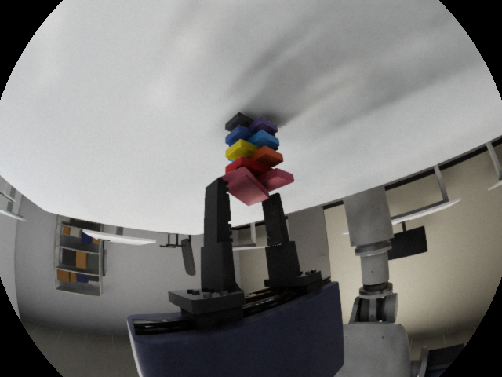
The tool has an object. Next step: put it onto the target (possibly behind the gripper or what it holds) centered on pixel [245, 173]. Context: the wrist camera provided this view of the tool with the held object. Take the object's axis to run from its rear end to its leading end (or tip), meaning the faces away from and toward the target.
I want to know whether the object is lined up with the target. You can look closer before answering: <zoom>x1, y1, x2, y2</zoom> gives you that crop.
<zoom>180, 120, 280, 220</zoom>
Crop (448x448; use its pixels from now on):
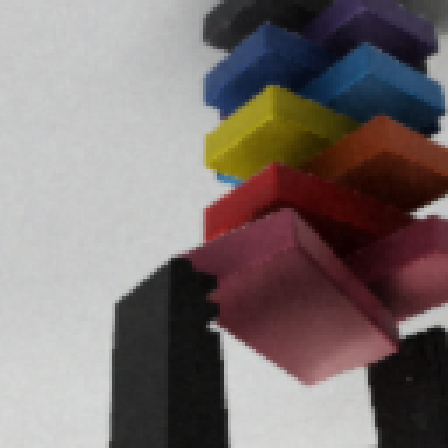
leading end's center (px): x=295, y=290
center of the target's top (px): x=292, y=240
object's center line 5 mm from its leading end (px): x=300, y=318
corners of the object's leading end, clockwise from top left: x=168, y=256, x=289, y=202, x=397, y=318, x=299, y=355
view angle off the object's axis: 60°
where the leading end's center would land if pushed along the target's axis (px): x=292, y=239
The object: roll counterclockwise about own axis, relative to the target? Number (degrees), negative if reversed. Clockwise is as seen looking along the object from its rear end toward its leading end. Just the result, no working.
-24
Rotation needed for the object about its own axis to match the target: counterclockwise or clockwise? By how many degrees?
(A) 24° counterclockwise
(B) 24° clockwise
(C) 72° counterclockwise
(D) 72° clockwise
A
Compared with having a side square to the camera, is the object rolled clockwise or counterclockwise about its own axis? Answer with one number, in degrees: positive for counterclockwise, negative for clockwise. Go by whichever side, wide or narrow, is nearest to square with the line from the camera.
21
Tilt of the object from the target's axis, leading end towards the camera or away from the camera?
away
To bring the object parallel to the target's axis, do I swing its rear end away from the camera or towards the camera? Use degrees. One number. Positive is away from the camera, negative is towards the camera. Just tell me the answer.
8
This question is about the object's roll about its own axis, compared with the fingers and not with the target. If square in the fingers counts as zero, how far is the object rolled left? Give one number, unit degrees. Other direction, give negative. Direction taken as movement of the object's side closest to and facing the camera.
-25
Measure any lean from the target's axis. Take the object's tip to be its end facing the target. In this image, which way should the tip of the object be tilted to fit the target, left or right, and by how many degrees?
Right, 7 degrees
